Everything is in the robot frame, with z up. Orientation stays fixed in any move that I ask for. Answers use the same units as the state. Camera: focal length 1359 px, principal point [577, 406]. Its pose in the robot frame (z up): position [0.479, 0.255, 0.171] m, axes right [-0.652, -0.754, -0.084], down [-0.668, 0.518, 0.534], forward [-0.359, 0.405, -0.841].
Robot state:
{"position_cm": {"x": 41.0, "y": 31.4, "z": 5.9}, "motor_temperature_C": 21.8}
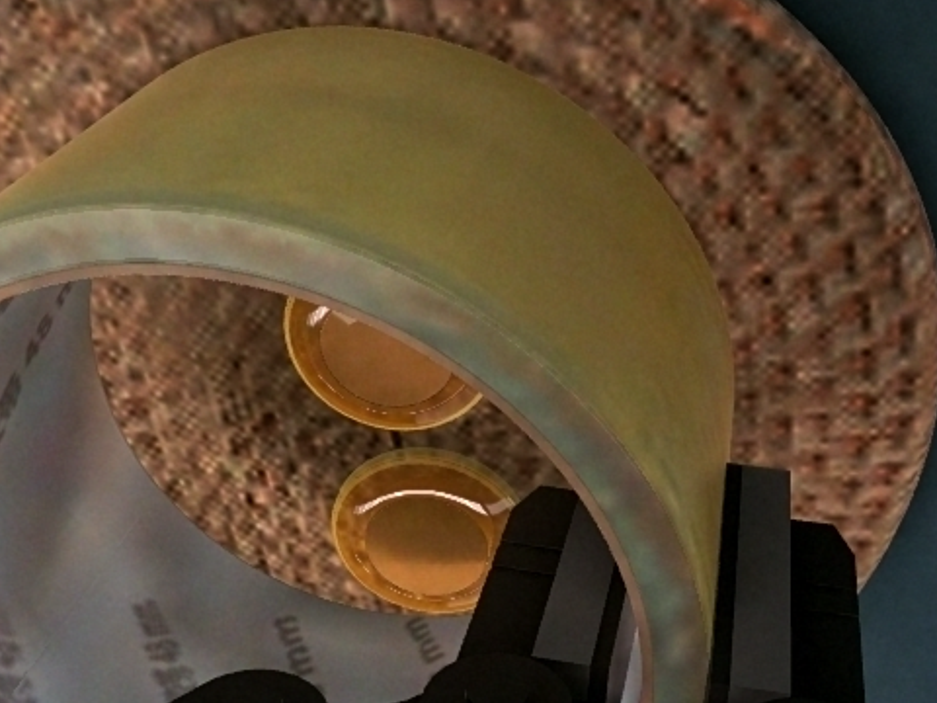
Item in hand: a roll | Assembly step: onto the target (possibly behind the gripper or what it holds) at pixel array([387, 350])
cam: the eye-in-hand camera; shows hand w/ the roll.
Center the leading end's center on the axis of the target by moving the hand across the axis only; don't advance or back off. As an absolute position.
{"x": 40.9, "y": 31.8, "z": 5.9}
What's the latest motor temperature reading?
21.8 C
